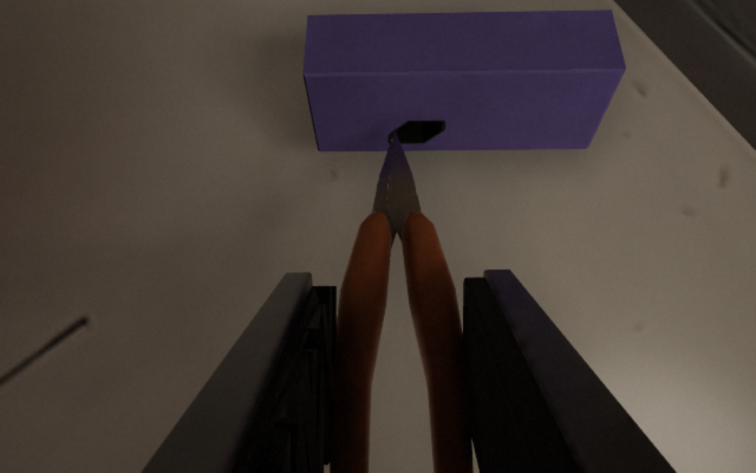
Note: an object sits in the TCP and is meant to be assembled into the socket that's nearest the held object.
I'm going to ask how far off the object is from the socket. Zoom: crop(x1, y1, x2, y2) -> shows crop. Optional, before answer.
crop(270, 60, 470, 260)
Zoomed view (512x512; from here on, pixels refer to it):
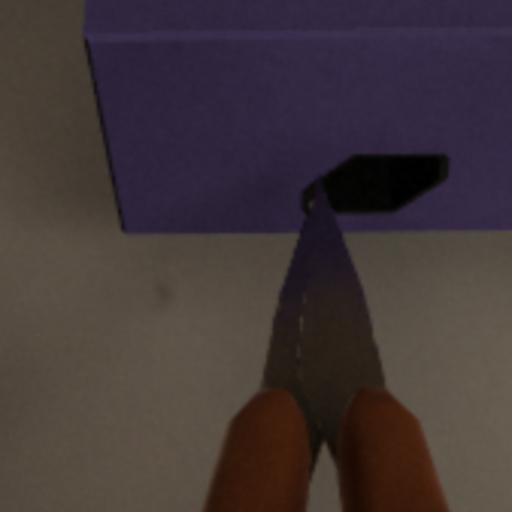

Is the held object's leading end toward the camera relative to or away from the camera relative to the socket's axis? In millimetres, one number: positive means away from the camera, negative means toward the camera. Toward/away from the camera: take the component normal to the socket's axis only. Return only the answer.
-5.3

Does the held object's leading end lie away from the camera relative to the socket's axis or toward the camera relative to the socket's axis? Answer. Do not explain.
toward

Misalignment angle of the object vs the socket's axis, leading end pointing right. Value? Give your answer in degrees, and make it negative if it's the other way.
-0.9

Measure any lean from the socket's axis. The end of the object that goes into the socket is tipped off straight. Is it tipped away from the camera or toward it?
away

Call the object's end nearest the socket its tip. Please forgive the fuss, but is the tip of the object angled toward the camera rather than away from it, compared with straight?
No

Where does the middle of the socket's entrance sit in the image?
[373, 184]

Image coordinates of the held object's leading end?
[317, 181]

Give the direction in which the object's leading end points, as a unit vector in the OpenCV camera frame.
[0.00, -0.75, 0.66]

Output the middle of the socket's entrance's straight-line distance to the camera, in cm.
13.2 cm

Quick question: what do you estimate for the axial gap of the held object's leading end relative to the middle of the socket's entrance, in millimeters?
3.6 mm

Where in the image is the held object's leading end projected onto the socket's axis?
[374, 219]

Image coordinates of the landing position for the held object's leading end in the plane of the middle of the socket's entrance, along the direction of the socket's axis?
[317, 146]
